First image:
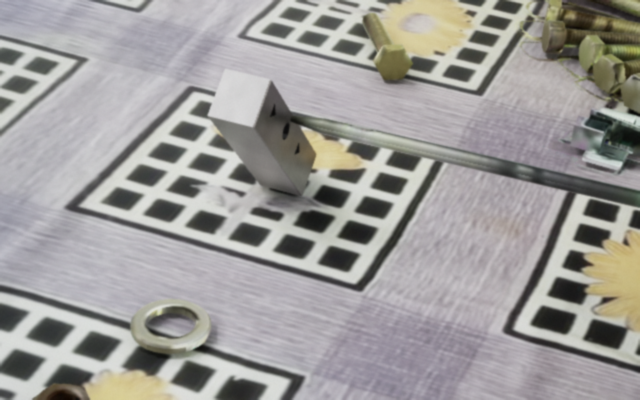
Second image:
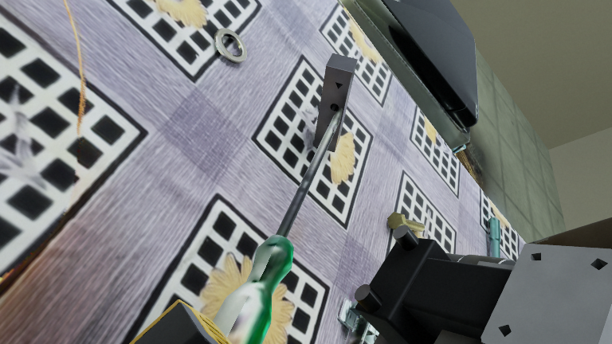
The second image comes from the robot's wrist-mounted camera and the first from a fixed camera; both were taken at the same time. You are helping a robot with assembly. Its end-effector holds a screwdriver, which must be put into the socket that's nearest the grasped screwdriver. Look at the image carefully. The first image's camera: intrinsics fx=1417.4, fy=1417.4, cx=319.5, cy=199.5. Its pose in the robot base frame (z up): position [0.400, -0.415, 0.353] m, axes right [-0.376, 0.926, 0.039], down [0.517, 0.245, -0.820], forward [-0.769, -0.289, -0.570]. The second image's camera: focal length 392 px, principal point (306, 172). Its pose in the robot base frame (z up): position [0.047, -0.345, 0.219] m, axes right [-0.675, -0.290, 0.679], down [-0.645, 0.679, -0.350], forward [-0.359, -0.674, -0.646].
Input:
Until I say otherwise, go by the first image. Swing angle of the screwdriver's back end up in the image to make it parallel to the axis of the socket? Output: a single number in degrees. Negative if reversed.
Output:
0

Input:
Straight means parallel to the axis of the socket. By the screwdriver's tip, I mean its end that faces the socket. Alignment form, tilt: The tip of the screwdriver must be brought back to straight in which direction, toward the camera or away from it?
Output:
The tip must be brought back 7° toward the camera.

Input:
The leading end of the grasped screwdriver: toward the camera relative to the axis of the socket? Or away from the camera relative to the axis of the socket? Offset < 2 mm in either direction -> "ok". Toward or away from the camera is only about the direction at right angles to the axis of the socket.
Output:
ok

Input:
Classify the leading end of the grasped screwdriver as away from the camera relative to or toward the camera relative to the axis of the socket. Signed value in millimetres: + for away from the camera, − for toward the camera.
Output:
+1

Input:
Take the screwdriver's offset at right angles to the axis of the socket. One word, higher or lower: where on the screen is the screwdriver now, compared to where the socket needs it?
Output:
higher

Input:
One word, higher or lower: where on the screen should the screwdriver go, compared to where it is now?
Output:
lower

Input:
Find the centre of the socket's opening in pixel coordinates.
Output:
(286, 131)

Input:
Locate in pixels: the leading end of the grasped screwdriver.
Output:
(291, 118)

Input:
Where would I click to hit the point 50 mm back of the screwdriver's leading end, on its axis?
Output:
(404, 145)

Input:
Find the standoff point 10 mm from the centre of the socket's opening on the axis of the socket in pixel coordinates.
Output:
(308, 136)

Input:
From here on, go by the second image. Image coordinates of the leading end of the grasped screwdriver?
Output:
(341, 109)

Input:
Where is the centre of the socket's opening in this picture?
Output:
(334, 107)

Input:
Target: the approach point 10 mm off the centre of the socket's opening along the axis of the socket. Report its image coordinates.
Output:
(331, 114)

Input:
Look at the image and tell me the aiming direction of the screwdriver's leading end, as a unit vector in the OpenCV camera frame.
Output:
[0.30, -0.59, 0.75]

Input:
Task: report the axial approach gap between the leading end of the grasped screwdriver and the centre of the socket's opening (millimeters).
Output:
1 mm

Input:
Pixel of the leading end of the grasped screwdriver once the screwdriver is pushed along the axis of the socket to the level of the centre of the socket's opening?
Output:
(341, 108)

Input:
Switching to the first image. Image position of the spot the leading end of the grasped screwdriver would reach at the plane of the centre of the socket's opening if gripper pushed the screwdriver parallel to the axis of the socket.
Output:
(290, 118)

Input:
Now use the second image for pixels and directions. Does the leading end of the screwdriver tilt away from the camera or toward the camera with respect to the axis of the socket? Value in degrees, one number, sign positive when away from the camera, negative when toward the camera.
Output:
+6

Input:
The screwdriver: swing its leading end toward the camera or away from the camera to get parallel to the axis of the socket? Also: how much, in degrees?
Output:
toward, 6°
